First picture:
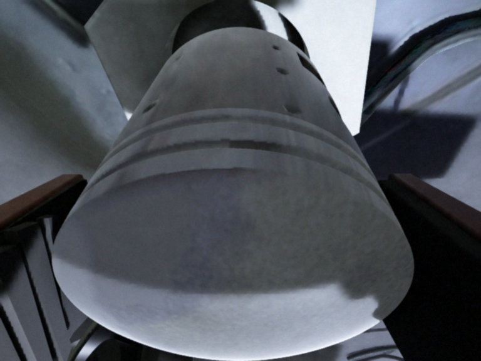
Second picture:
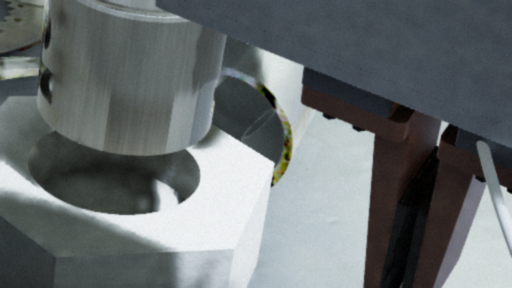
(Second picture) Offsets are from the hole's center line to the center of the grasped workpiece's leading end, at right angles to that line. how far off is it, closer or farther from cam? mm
closer, 3 mm
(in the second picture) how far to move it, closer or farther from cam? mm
farther, 3 mm
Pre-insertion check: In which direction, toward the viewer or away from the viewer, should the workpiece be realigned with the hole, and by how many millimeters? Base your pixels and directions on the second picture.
Away from the viewer, 3 mm
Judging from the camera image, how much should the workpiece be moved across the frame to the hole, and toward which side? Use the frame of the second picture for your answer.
1 mm toward the left
